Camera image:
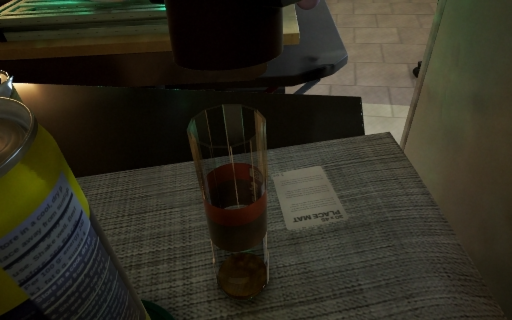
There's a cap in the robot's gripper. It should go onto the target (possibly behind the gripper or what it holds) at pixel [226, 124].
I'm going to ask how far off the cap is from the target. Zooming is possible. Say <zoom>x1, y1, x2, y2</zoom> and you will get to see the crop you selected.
<zoom>120, 0, 350, 230</zoom>
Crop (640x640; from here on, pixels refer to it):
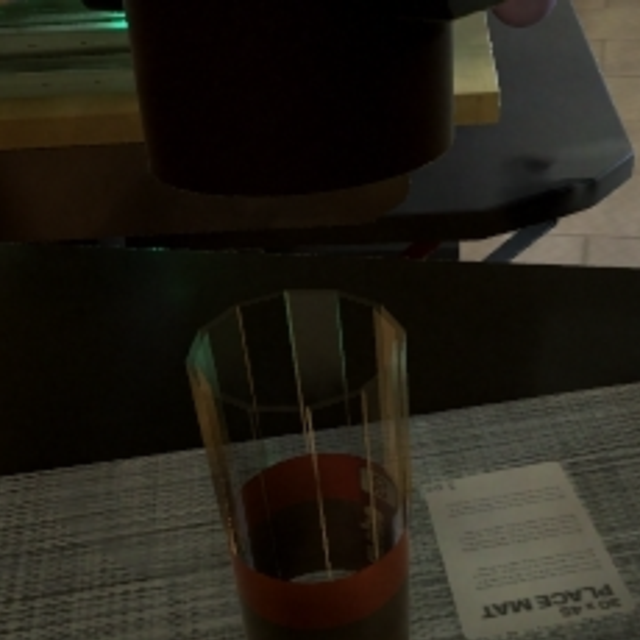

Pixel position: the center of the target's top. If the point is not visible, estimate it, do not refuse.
(295,345)

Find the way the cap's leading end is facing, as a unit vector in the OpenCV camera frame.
[0.07, 0.84, 0.53]

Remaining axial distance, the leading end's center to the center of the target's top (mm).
32 mm

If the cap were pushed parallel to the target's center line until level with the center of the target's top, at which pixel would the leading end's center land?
(325,357)

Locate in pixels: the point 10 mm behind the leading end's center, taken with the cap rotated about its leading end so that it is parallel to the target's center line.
(293,69)

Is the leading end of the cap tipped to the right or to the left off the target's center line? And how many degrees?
0.0°

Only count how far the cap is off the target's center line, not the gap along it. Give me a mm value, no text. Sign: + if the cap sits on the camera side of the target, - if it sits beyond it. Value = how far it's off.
4

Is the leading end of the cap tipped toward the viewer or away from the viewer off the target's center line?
toward

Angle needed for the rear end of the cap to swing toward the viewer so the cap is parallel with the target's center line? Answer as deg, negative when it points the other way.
7.9
